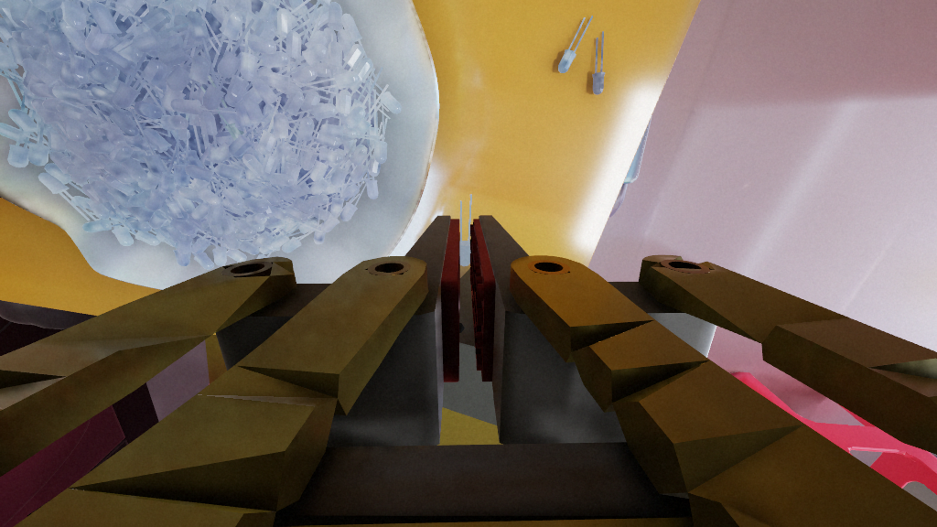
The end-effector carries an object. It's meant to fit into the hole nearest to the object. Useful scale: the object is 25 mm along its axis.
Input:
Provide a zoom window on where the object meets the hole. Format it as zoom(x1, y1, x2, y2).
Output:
zoom(290, 140, 540, 390)
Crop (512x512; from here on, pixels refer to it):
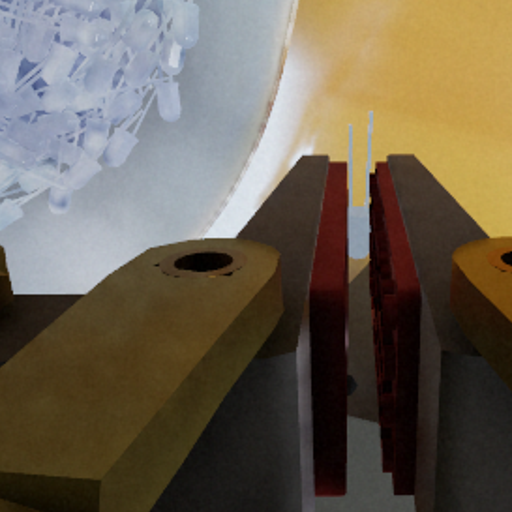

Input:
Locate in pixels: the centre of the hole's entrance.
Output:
[334, 384]

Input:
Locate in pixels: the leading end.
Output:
[357, 257]

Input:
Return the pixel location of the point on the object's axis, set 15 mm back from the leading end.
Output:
[359, 174]

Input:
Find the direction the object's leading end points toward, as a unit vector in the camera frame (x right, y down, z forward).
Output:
[-0.03, 0.92, 0.40]

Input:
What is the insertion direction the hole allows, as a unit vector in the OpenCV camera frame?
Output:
[-0.02, 0.92, 0.39]

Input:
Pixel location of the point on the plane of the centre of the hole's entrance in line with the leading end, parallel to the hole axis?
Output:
[354, 399]

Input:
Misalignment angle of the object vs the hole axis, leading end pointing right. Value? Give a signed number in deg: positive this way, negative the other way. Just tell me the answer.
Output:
-1

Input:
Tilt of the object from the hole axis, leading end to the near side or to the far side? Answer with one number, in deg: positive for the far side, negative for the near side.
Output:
1

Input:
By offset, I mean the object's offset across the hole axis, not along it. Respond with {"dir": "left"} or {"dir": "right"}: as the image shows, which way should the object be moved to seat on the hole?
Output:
{"dir": "left"}

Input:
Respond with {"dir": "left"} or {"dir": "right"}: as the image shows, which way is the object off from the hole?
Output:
{"dir": "right"}

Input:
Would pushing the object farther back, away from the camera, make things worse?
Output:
No

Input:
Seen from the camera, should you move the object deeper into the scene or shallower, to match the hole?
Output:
Deeper
